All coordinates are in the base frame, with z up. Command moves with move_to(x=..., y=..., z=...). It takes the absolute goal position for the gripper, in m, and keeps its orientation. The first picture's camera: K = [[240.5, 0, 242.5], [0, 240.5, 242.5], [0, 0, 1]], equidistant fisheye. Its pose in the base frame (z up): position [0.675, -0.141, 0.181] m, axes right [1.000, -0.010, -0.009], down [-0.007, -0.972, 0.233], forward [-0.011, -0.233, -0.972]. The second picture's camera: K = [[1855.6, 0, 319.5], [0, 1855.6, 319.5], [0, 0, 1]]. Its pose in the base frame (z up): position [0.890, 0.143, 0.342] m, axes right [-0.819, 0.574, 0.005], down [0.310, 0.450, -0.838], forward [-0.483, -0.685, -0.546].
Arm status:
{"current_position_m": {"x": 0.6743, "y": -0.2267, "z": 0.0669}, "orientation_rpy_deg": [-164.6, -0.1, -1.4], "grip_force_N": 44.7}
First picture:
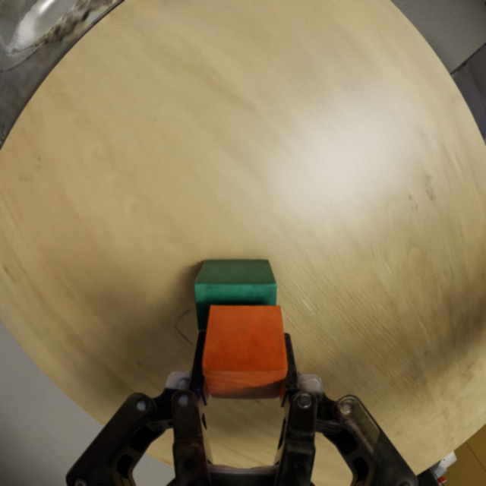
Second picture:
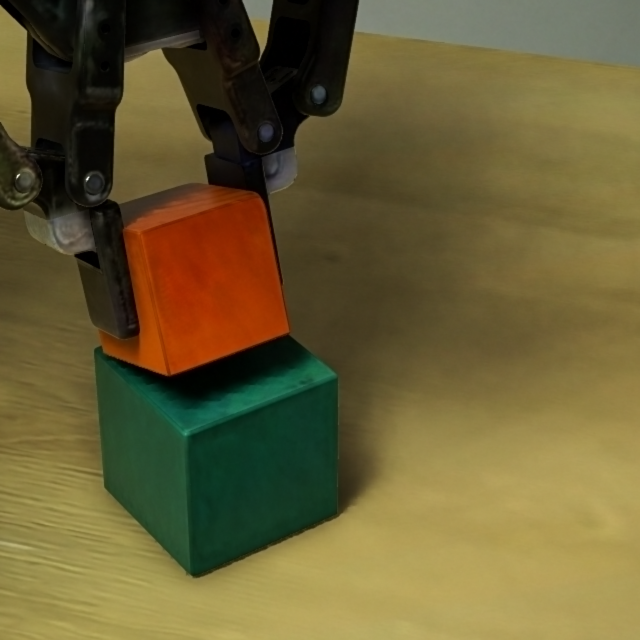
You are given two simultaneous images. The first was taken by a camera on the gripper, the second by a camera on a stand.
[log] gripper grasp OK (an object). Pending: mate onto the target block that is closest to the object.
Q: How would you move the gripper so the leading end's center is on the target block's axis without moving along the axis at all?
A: move_to(x=0.6684, y=-0.2269, z=0.0669)
